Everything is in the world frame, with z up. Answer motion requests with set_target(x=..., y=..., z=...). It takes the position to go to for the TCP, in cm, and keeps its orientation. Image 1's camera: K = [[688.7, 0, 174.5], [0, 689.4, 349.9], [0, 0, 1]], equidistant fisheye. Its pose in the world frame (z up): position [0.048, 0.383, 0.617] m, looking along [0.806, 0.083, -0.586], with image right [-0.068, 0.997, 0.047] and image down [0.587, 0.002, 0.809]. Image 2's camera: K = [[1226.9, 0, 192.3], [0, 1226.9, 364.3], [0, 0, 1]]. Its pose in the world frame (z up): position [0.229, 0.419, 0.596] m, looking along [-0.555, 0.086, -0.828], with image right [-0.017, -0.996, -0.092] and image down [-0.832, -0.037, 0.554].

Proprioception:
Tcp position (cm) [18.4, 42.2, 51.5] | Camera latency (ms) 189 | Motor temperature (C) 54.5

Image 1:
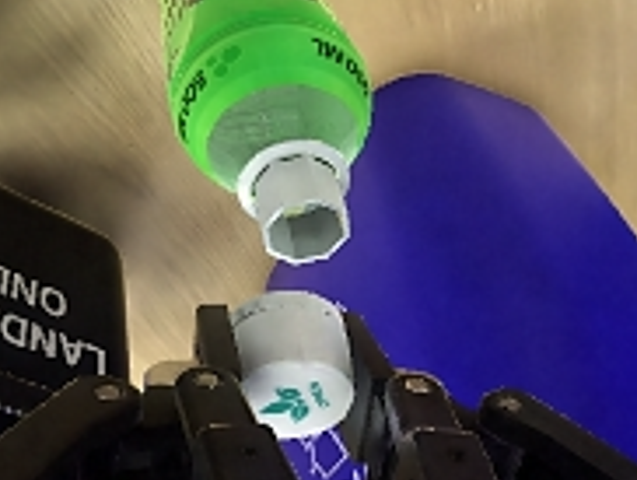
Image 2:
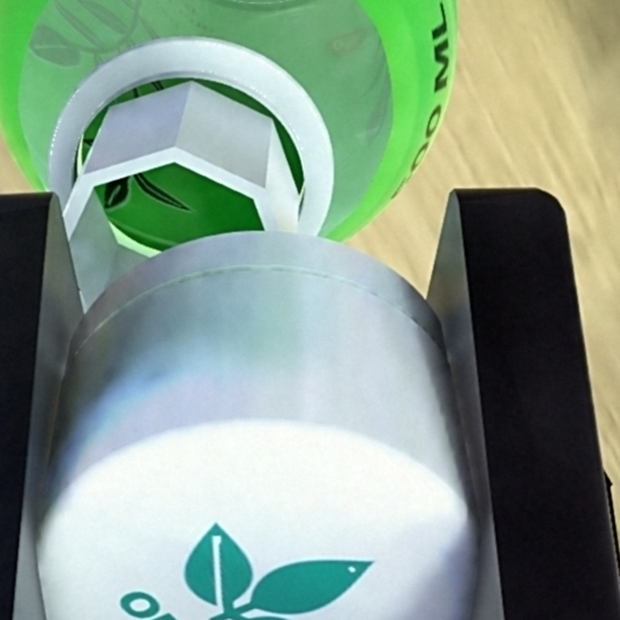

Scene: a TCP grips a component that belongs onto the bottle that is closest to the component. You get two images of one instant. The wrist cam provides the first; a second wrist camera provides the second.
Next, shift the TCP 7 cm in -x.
set_target(x=11.4, y=42.2, z=51.5)
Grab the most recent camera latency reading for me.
189 ms
